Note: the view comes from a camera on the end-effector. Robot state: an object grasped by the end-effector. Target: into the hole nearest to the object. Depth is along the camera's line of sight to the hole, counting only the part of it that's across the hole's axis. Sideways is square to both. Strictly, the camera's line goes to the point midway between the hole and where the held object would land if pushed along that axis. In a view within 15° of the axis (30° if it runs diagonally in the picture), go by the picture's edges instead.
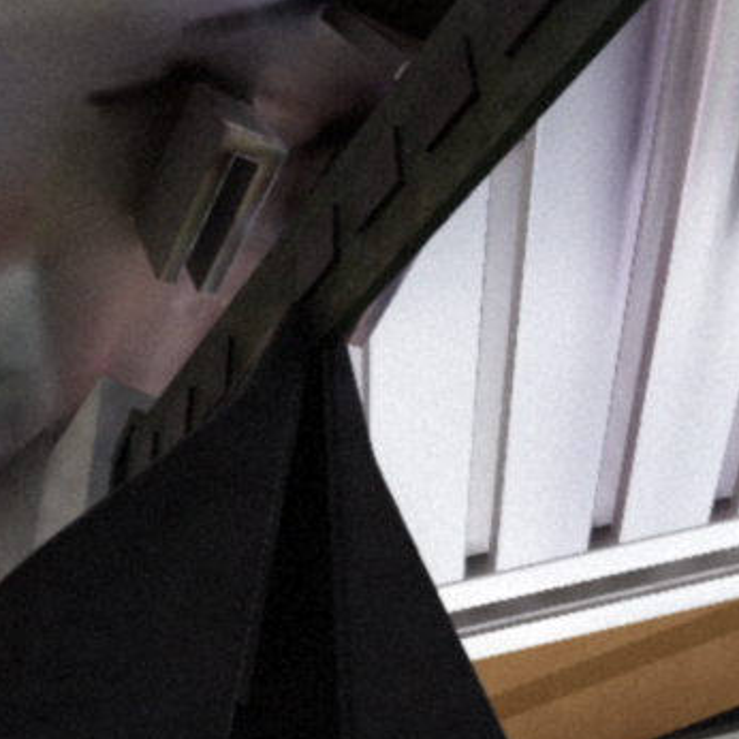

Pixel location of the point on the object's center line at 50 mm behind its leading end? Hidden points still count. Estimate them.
(259, 339)
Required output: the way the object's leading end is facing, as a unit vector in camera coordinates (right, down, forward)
[-0.42, 0.55, 0.73]
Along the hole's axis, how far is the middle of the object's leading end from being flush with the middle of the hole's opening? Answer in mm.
10.6 mm
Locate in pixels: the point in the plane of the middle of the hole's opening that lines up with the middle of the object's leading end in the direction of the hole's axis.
(102, 533)
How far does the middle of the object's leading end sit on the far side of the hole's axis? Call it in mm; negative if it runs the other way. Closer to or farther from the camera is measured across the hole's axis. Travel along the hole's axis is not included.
-12.5
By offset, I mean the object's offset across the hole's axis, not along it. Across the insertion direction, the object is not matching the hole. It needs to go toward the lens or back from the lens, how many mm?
Back from the lens, 12.5 mm.
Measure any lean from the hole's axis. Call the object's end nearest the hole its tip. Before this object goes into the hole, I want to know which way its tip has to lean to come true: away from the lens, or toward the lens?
Toward the lens
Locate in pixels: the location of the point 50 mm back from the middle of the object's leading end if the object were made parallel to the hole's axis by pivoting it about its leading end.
(265, 326)
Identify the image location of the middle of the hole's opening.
(133, 495)
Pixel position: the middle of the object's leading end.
(125, 503)
